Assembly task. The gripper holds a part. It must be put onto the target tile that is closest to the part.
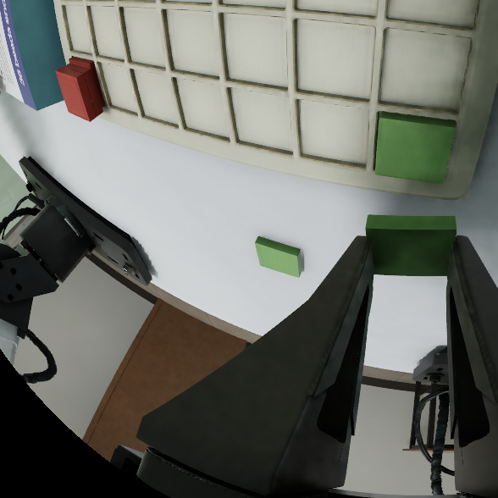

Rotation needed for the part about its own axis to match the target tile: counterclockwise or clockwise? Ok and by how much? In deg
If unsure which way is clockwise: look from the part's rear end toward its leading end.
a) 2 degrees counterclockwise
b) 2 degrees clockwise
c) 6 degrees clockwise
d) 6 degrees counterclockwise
c

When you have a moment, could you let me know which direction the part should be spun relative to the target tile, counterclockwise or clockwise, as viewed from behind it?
Clockwise

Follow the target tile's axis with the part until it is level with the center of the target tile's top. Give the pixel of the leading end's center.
(416, 184)

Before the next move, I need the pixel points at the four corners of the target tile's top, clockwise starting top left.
(378, 117), (456, 127), (443, 184), (374, 175)

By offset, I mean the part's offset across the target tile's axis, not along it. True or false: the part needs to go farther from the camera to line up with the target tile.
False

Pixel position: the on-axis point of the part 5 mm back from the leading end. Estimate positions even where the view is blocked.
(410, 254)

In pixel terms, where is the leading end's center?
(411, 241)

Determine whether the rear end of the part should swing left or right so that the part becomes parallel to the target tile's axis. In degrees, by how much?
3 degrees left

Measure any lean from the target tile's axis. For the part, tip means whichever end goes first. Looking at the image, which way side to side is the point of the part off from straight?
Left

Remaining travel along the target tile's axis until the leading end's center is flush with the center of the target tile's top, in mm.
26.6 mm

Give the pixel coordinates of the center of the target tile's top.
(412, 153)

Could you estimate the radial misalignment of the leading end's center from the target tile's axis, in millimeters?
14.6
